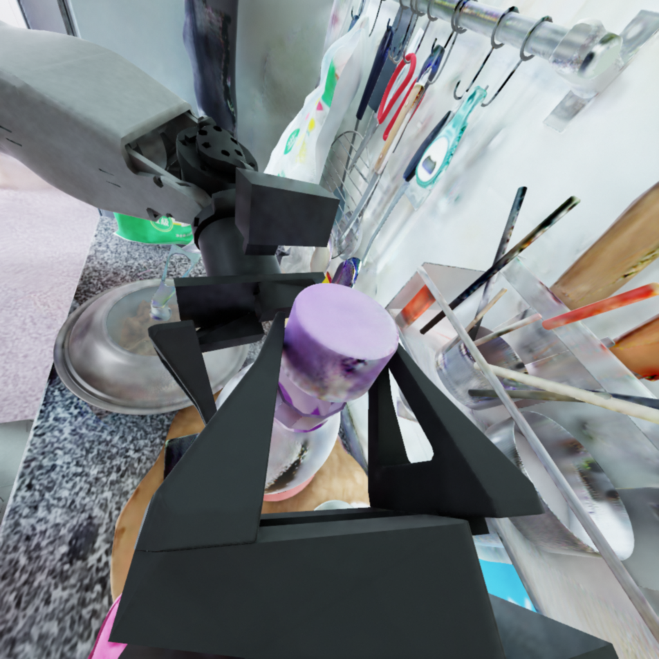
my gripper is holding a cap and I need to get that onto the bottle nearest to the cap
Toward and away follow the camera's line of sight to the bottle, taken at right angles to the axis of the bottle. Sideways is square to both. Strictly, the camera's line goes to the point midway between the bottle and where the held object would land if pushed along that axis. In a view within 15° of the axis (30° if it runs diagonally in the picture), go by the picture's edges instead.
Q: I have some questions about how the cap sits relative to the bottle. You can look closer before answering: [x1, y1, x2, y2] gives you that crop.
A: [260, 290, 420, 450]
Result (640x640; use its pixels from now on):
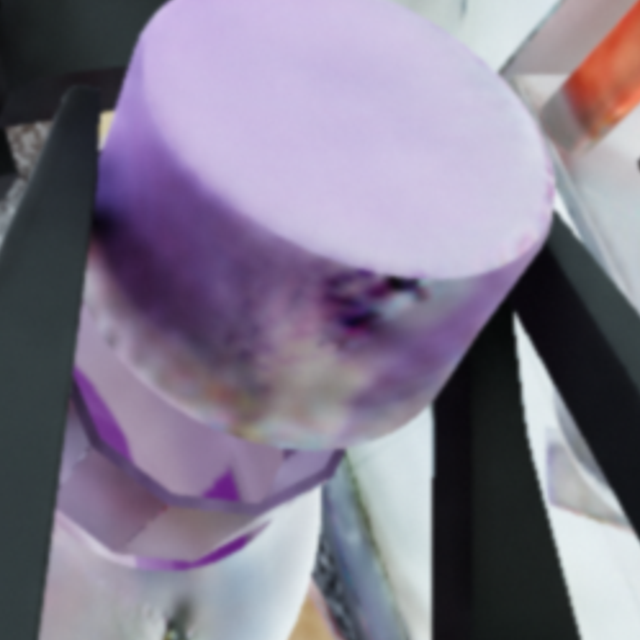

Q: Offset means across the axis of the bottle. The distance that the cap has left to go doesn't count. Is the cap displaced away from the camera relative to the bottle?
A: Yes

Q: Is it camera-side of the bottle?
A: No.

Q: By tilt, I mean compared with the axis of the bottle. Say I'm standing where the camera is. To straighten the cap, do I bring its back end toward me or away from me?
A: Toward

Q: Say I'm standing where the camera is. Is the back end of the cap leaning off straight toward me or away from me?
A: Away

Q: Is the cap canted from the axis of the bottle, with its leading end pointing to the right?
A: Yes

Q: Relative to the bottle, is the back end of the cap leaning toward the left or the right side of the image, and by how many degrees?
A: Toward the left side, 8.6 degrees
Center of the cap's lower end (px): [273, 266]
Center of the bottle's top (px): [222, 343]
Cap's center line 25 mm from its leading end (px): [348, 119]
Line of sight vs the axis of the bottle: 30.5°
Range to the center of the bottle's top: 12.0 cm
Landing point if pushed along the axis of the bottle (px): [240, 307]
